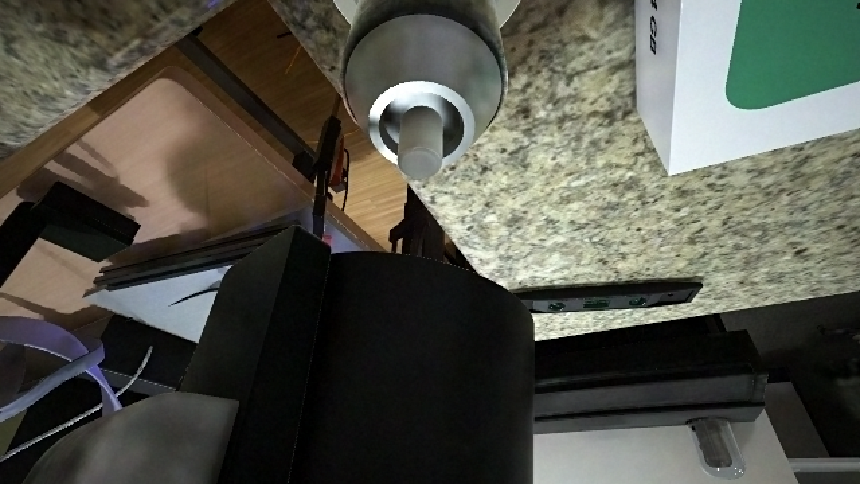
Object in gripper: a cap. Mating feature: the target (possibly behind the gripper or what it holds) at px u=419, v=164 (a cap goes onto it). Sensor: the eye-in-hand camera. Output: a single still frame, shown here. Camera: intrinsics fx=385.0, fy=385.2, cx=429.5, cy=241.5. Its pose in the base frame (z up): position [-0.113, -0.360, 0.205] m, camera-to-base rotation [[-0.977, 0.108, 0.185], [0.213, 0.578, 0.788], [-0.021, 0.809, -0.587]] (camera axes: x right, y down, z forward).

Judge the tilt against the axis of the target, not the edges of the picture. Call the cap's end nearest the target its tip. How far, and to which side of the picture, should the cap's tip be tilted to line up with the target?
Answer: 7° to the left
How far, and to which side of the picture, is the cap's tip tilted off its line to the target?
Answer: 7° to the right
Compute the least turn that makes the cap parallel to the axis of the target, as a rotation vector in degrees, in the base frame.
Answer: [0, -8, 0]
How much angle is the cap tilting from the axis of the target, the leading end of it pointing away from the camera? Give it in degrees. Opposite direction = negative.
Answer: -2
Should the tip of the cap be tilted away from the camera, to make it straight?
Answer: Yes
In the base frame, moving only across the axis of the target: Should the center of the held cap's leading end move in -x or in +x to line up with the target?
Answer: -x
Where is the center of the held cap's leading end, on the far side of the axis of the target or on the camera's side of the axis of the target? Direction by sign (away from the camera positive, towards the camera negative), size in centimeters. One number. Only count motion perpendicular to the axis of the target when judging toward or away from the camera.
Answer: 0.6
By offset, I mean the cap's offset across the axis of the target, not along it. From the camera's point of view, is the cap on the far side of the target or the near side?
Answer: The far side
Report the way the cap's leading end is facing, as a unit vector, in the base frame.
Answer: [-0.13, -0.01, -0.99]
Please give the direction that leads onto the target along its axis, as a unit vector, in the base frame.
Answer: [0.00, 0.00, -1.00]
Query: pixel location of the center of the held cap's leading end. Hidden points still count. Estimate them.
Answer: (408, 317)
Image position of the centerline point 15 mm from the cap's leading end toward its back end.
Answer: (394, 390)
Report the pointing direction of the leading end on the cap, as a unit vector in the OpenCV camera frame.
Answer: [0.15, -0.82, 0.55]
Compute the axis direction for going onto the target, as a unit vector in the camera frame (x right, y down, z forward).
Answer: [0.02, -0.81, 0.59]
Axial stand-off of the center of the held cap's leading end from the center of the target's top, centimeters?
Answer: 4.0 cm
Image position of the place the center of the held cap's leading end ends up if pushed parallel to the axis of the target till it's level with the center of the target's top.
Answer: (416, 181)
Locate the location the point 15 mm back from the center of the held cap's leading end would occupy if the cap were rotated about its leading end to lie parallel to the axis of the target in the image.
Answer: (404, 390)
